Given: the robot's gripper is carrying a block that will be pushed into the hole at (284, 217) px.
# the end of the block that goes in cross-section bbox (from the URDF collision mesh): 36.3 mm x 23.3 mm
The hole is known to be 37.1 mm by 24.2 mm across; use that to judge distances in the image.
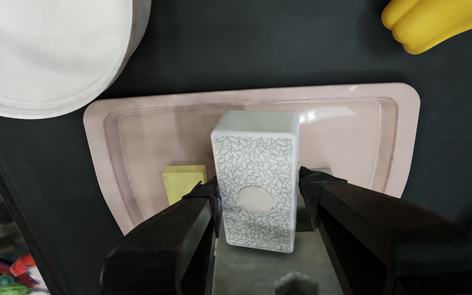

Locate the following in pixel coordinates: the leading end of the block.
[262, 233]
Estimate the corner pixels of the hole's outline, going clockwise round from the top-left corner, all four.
[253, 205], [311, 202], [320, 231], [255, 234]
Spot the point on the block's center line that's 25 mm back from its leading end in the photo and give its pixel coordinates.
[260, 200]
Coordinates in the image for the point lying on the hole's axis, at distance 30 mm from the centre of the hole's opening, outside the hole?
[284, 178]
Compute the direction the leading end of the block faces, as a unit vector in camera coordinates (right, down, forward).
[0.09, 0.85, 0.51]
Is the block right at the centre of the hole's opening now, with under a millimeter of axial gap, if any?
No
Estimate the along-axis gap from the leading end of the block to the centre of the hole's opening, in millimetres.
3
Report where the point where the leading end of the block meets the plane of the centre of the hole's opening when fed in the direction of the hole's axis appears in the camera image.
[262, 237]
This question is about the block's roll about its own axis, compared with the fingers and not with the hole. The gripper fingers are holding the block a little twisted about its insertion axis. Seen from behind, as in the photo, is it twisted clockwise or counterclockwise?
Clockwise
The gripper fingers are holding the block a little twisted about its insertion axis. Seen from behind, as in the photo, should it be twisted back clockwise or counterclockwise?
Counterclockwise
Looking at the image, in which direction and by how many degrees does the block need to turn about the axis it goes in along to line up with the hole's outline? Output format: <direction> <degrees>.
counterclockwise 12.7
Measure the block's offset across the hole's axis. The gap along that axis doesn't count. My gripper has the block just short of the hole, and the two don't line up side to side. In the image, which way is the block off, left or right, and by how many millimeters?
Left, 13 mm
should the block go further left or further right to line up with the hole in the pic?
further right
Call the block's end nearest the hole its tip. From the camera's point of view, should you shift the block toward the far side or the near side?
The far side
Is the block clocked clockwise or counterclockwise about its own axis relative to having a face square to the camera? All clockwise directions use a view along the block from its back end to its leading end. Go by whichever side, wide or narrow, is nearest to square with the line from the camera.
Clockwise
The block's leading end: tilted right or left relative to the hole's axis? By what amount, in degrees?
0.2° right
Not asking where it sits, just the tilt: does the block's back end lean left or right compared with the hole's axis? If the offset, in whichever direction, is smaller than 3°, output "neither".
neither
